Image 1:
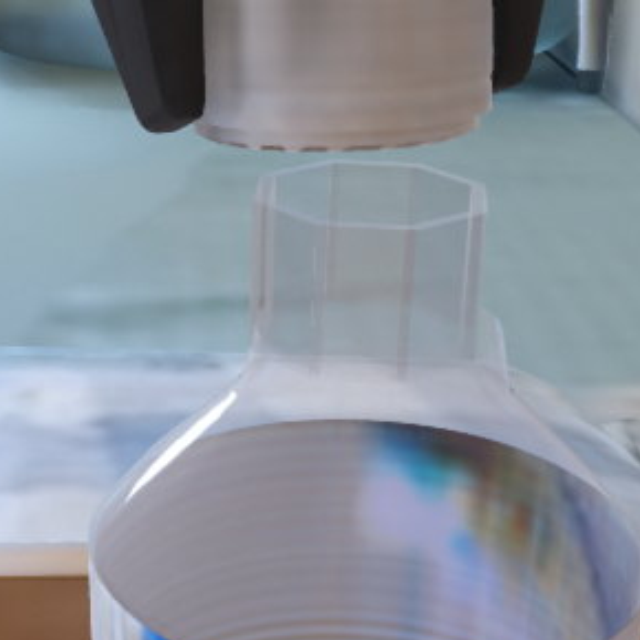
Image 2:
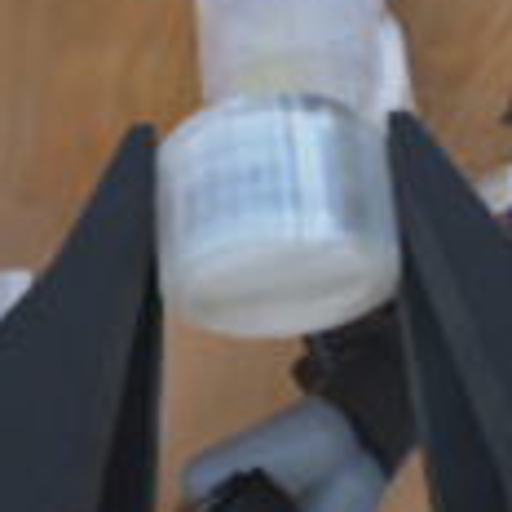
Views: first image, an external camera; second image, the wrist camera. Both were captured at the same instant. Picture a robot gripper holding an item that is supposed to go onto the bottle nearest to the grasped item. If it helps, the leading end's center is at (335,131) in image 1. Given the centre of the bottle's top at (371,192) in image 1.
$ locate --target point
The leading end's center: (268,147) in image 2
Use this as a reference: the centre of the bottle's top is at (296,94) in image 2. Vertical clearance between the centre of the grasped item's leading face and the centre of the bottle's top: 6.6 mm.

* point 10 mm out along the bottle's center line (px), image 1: (376,91)
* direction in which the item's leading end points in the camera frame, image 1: [0.03, 0.95, 0.30]
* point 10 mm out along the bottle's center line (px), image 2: (304,167)
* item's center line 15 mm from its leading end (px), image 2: (279,258)
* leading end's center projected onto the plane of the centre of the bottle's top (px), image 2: (264,100)
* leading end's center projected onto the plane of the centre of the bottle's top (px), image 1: (332,197)

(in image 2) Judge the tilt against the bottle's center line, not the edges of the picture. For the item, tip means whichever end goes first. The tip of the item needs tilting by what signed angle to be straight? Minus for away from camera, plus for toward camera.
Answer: +7°

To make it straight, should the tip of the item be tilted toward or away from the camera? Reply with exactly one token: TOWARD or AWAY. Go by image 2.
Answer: TOWARD

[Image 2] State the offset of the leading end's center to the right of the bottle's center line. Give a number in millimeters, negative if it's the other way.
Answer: -4.2

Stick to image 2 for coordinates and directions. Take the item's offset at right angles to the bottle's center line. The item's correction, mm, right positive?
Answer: 4.2 mm

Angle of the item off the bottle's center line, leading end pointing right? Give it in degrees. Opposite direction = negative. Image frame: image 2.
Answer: 0

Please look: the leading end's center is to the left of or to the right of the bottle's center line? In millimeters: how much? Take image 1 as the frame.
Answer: left, 3.7 mm

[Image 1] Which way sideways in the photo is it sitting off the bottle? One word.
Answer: left
